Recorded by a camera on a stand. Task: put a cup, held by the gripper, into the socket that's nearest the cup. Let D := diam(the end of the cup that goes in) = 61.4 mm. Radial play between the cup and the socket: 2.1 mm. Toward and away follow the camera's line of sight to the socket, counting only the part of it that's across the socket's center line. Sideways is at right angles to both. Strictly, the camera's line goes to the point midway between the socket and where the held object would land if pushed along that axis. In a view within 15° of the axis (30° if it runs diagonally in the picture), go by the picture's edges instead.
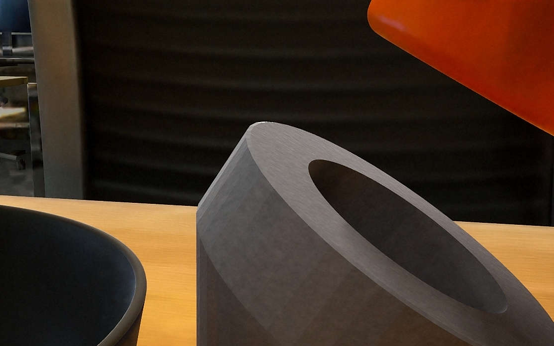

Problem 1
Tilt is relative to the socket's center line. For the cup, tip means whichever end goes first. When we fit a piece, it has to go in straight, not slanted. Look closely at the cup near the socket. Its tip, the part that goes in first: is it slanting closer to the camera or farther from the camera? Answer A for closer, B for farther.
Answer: A

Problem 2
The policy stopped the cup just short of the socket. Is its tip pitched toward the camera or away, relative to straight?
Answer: Its tip is pitched toward the camera.

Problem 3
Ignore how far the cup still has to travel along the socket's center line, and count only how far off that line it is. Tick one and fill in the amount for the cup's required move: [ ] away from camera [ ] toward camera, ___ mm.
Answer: Away from camera, 23.2 mm

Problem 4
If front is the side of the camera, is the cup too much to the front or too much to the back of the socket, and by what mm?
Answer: Too much to the front, 23.2 mm.

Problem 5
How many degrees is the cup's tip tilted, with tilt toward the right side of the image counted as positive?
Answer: 4°

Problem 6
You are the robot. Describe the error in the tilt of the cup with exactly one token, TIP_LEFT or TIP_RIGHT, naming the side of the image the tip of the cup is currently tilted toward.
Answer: TIP_RIGHT

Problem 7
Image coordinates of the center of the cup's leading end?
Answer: [465, 84]

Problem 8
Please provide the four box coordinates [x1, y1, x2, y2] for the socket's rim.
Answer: [308, 159, 507, 313]

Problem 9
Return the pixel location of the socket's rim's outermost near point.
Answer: [390, 258]

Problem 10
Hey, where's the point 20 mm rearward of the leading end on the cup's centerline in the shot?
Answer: [515, 6]

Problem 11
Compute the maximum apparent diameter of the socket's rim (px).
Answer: 245 px

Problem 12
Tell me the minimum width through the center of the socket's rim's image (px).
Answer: 57 px

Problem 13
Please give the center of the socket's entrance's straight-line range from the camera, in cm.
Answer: 21.5 cm

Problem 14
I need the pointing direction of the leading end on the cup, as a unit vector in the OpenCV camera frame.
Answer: [-0.48, 0.83, 0.29]

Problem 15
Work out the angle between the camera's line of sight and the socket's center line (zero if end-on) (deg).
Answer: 77 degrees

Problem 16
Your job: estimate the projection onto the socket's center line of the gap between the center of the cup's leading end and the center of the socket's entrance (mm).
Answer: 41.8 mm

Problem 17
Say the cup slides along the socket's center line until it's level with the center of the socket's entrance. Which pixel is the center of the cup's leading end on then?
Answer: [360, 223]

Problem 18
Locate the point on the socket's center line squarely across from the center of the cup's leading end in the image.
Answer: [504, 106]
